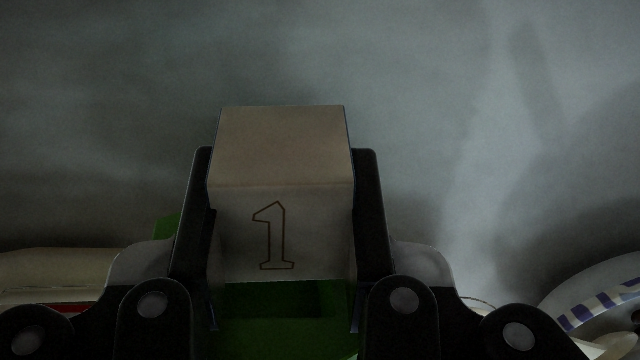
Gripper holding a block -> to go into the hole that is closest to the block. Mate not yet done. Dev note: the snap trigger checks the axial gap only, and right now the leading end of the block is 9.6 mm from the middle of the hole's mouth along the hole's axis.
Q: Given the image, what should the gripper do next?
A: Swing the block's back end 7° right, pivoting on its leading end. Turn it 3° counterclockwise, as seen from its back end. Move the block 3.6 mm left and 2.6 mm to the near side. Then slide it straight in.
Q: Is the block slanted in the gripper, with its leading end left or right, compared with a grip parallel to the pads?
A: right
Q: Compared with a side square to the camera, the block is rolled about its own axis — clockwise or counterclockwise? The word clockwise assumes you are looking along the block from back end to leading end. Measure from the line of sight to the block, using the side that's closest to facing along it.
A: clockwise
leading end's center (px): (287,236)
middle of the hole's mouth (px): (269,268)
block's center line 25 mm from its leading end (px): (282,157)
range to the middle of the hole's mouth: 13.6 cm
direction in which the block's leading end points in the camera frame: [0.00, 0.78, 0.63]
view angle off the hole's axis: 42°
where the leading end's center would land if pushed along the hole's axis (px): (284,262)
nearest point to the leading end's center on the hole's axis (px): (272,242)
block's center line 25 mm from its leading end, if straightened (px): (296,157)
